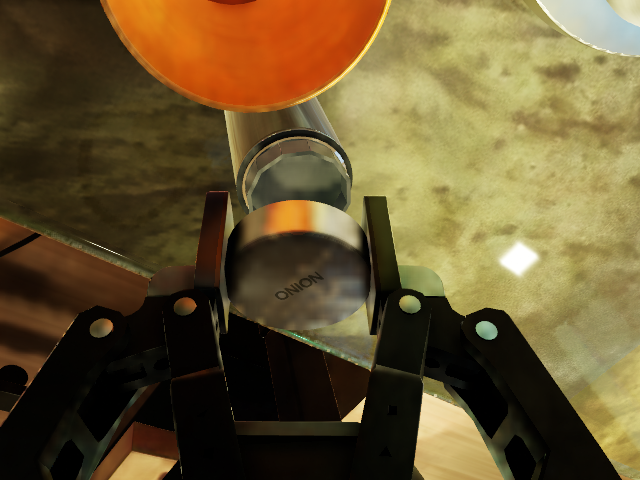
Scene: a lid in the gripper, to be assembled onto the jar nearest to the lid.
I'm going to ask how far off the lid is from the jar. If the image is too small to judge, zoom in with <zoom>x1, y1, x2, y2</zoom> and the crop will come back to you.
<zoom>170, 130, 410, 370</zoom>
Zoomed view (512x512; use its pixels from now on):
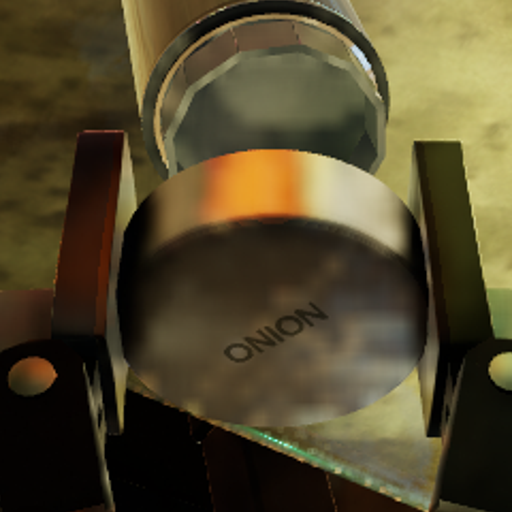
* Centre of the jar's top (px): [277, 147]
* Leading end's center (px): [273, 266]
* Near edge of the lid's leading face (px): [233, 152]
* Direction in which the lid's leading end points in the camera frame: [-0.03, -0.69, 0.72]
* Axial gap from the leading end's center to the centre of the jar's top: 32 mm
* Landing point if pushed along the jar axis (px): [241, 150]
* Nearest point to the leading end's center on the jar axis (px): [315, 262]
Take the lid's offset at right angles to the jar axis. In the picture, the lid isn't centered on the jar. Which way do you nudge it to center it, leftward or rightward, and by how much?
Rightward, 6 mm
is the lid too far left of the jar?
yes
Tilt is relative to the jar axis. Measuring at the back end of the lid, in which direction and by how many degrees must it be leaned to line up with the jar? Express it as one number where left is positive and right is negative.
-11°
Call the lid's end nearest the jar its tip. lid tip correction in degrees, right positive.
-11
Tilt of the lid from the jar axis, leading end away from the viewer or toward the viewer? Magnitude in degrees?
6 degrees toward
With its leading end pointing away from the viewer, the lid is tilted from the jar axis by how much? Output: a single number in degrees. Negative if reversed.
-6
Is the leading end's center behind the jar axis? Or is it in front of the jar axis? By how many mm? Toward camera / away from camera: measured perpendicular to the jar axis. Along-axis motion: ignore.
2 mm in front
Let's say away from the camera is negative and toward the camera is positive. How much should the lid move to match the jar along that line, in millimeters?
-2 mm
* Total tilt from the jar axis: 13 degrees
